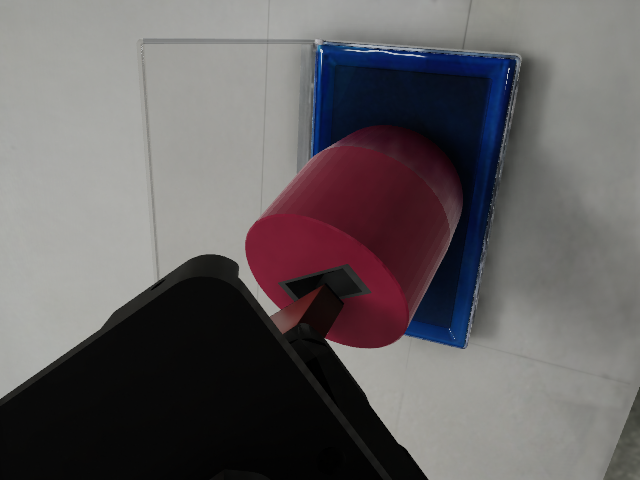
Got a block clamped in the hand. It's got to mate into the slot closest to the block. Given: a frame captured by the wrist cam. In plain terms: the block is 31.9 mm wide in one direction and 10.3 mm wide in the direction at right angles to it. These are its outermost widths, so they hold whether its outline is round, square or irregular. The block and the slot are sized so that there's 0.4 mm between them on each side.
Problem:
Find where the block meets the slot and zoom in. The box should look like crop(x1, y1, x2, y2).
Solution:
crop(260, 240, 410, 390)
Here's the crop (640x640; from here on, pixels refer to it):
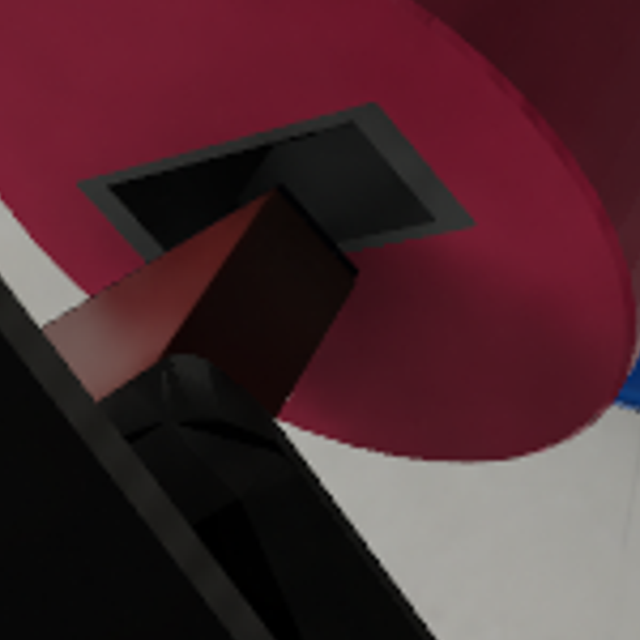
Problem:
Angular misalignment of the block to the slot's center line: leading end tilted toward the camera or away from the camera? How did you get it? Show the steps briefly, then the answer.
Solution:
If it were straight, the block would be seen about 61° from end-on
It's seen about 45° from end-on
Its tail end leans 61 - 45 = 16° toward the camera, so its leading end points away from the camera
So: away
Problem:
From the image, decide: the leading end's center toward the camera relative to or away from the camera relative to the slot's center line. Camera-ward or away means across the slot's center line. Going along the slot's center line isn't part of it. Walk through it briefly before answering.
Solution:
Leading end at [194, 299], slot at [263, 202]
Gap along the axis ≈ 6.9 mm
Pushed straight in, it lands at [234, 240]
Its miss has a component of 46.9 px away from the camera
Scale that way ≈ 6.25 px/mm
Offset = 46.9 / 6.25 = 7.5 mm
So: away
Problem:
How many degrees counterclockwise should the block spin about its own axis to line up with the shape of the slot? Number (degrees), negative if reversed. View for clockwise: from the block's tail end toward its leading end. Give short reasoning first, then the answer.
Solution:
Across its leading end, its midline runs from [154, 254] to [234, 343]
Matched to the slot, that would run from [159, 251] to [228, 345]
So it's rolled about 7° counterclockwise
So: -7
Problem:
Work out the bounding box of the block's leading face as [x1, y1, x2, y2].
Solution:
[39, 177, 364, 408]
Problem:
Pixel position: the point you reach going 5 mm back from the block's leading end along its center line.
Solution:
[170, 335]
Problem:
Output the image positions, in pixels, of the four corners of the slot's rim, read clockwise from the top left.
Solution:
[106, 186], [353, 120], [437, 221], [184, 274]
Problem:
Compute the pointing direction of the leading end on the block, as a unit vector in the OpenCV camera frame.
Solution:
[0.38, -0.49, 0.79]
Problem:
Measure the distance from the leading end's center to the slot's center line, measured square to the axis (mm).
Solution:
7.5 mm
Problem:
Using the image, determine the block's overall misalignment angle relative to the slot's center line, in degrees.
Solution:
16 degrees
